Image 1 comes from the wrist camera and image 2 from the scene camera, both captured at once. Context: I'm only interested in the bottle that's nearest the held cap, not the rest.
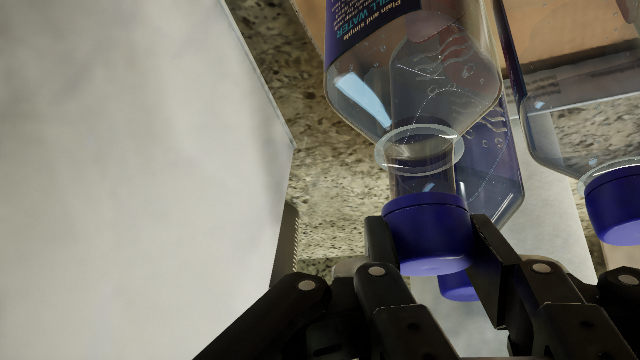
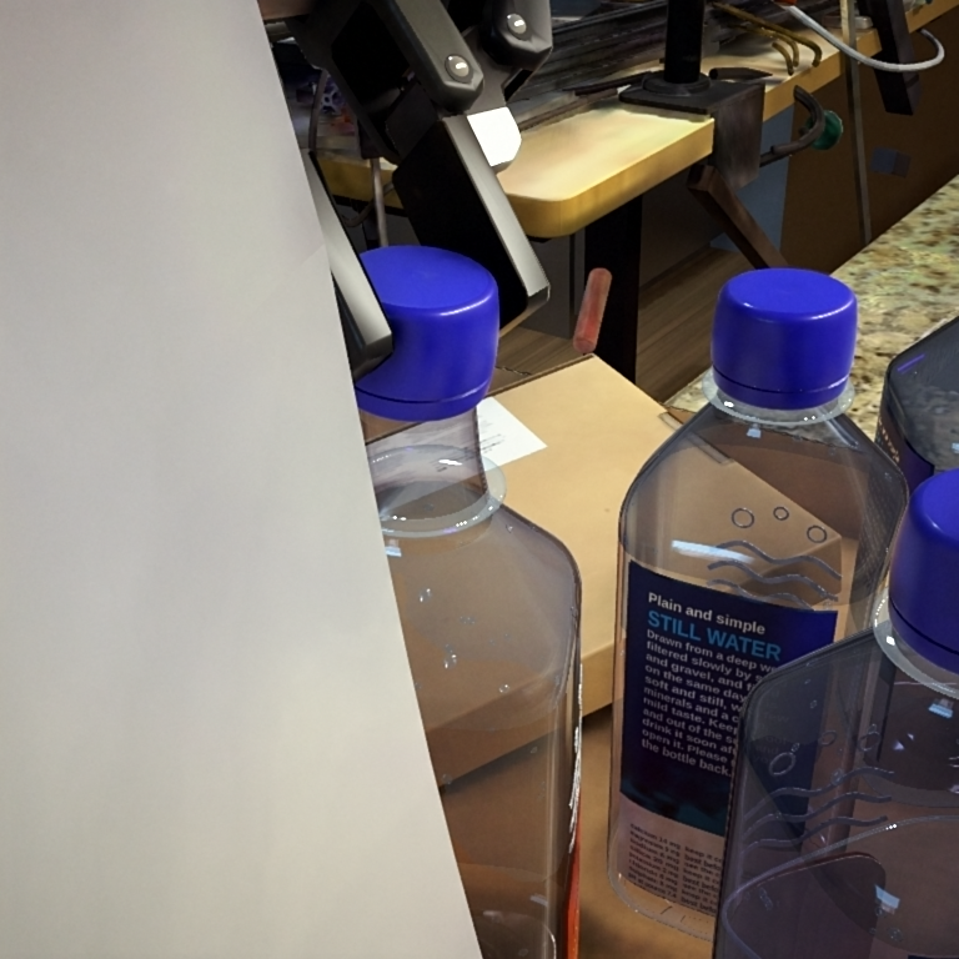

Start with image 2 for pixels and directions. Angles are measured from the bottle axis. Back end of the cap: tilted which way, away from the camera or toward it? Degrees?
Toward the camera, 4°
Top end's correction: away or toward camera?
away
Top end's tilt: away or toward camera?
toward
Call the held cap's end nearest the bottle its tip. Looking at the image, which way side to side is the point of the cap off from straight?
Left
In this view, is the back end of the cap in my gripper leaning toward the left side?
No
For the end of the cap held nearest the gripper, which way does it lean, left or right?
right
